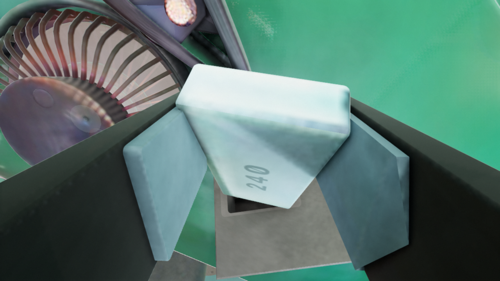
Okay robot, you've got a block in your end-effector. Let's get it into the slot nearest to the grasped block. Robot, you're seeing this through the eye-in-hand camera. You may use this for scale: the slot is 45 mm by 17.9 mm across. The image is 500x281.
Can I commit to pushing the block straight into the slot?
No. Swing the block's tail end 5° to the left, pivoting on its leading end. Twist it 19° anticlockwise, as seen from its tail end. Then push it straight in.
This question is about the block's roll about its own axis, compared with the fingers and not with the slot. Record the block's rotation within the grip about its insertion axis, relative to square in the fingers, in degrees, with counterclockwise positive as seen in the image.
-11°
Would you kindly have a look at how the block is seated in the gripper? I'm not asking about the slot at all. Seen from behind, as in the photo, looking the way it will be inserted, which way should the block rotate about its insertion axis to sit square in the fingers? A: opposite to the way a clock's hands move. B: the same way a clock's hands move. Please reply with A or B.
A
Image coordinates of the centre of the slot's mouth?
(259, 195)
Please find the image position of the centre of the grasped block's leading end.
(257, 189)
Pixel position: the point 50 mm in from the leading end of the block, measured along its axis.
(259, 157)
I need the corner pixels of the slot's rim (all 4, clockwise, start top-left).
(226, 187), (289, 178), (294, 204), (228, 213)
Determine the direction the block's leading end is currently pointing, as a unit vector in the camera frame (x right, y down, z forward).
[0.02, 0.48, 0.88]
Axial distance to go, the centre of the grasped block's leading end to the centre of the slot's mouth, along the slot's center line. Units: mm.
Can't tell exactly from nearly end-on: roughly 10 to 26 mm. A side view would help.
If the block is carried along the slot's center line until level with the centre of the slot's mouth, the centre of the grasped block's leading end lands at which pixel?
(259, 195)
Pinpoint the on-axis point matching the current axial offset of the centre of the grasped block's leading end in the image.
(257, 190)
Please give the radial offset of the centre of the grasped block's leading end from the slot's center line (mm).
0.3 mm
